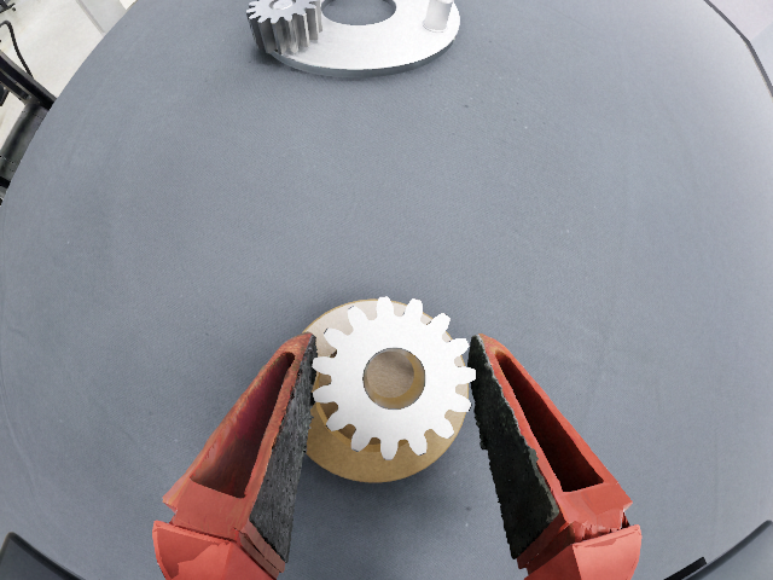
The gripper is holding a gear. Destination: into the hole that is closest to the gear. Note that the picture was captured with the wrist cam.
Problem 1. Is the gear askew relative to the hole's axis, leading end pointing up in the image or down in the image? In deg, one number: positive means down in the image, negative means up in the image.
3
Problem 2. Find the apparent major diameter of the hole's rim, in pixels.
120
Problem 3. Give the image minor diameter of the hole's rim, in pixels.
116
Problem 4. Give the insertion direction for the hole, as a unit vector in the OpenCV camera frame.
[-0.08, 0.15, 0.99]
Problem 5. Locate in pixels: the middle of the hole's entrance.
(375, 395)
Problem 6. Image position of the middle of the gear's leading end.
(390, 374)
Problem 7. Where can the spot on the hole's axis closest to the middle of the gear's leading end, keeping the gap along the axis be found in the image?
(379, 406)
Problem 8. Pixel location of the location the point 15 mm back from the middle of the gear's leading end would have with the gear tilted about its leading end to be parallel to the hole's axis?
(395, 379)
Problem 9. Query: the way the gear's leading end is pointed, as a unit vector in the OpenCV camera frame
[-0.03, 0.20, 0.98]
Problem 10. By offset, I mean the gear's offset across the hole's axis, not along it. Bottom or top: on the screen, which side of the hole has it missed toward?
top
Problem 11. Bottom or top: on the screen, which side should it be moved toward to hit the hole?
bottom
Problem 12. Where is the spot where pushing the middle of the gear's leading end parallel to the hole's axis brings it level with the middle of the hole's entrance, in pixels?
(385, 368)
